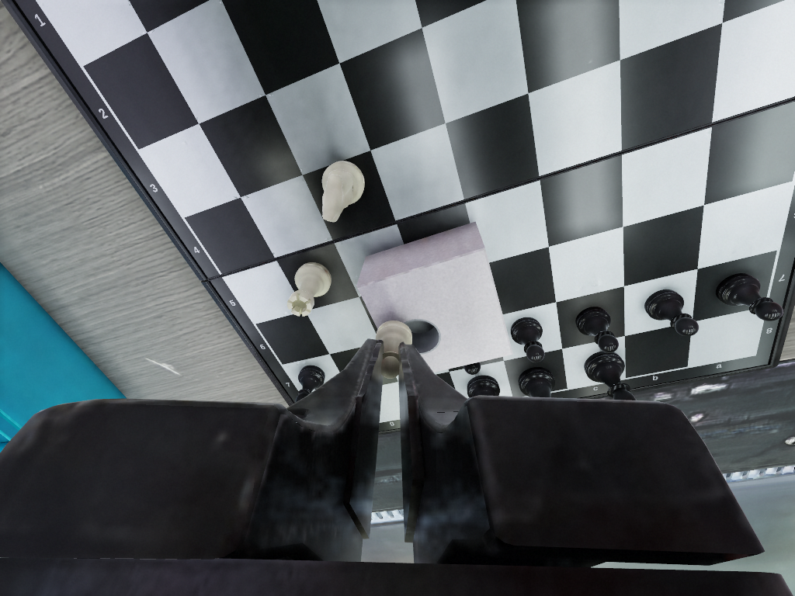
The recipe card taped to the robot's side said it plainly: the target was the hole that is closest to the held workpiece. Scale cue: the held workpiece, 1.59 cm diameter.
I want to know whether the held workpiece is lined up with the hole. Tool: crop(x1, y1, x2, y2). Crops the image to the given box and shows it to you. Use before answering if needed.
crop(320, 280, 470, 430)
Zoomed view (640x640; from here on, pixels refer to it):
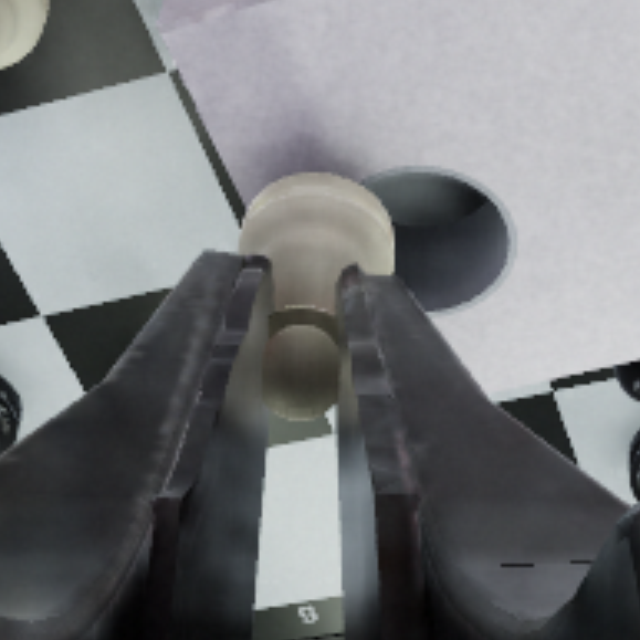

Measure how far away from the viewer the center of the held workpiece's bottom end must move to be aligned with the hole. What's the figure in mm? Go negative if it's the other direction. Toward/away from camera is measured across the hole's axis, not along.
3.3
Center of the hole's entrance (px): x=420, y=244
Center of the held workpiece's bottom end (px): x=318, y=230
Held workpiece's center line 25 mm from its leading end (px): x=295, y=407
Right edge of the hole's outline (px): x=509, y=250
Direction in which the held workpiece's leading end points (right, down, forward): [0.07, -0.55, 0.83]
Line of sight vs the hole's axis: 38°

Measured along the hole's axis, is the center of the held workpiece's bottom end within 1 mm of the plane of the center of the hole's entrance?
No
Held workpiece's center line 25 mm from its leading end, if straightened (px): x=299, y=403
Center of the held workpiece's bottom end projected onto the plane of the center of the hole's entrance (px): x=320, y=212
